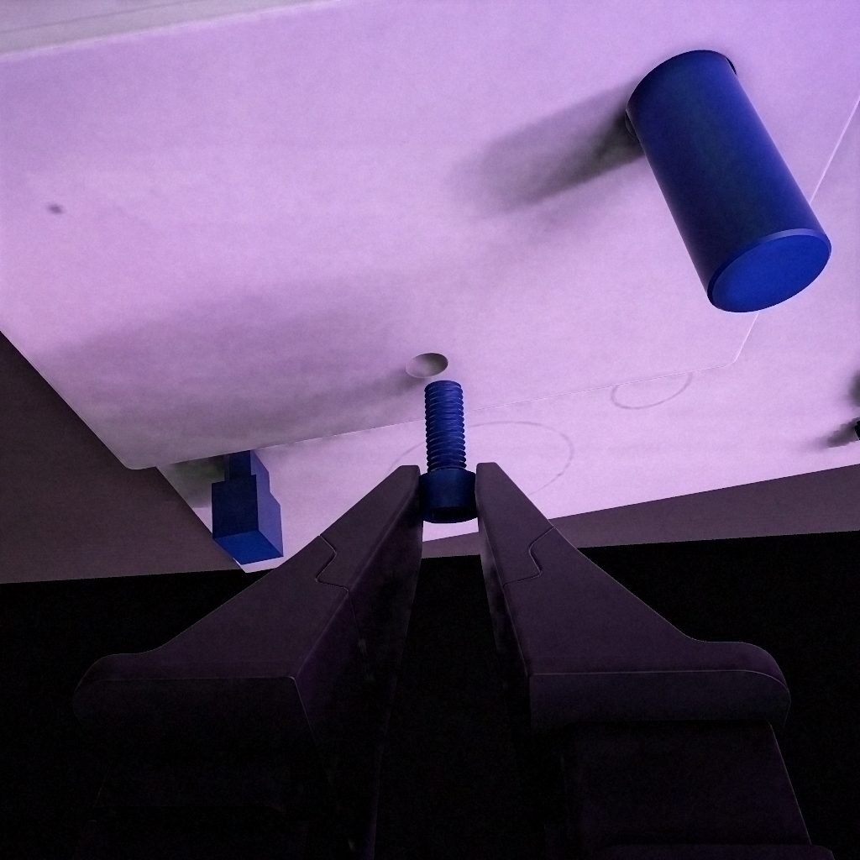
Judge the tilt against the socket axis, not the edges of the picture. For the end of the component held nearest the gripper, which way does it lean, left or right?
left
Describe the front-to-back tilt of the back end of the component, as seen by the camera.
Leaning away from the camera
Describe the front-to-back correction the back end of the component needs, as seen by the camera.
Leaning toward the camera
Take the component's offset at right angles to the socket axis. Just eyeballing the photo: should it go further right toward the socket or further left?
It should go further left.
